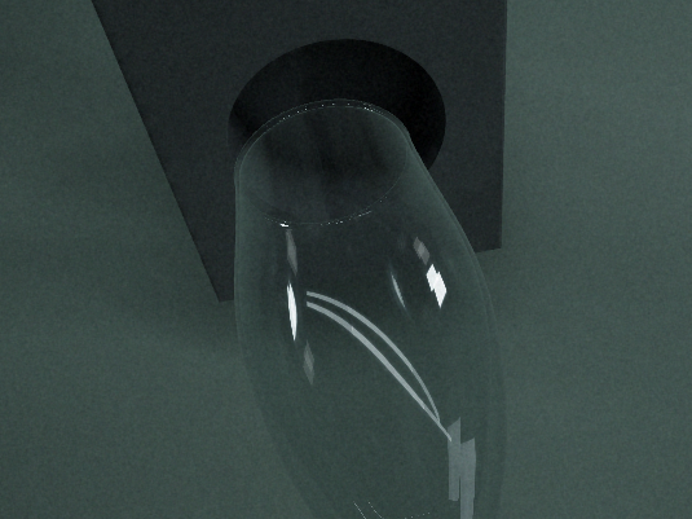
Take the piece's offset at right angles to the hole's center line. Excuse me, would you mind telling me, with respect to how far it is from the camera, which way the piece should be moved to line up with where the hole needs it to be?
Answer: Nearer the camera
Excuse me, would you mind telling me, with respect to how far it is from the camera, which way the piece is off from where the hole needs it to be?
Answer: Too far from the camera
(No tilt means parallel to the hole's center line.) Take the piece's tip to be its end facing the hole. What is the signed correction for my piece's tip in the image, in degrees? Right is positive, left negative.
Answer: 3°
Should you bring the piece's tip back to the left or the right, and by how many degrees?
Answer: The right, 3°
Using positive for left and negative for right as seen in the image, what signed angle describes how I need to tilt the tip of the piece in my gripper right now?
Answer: -3°
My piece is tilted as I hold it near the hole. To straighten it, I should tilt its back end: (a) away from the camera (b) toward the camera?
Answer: b
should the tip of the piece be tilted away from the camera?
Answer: yes
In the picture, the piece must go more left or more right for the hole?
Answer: More right
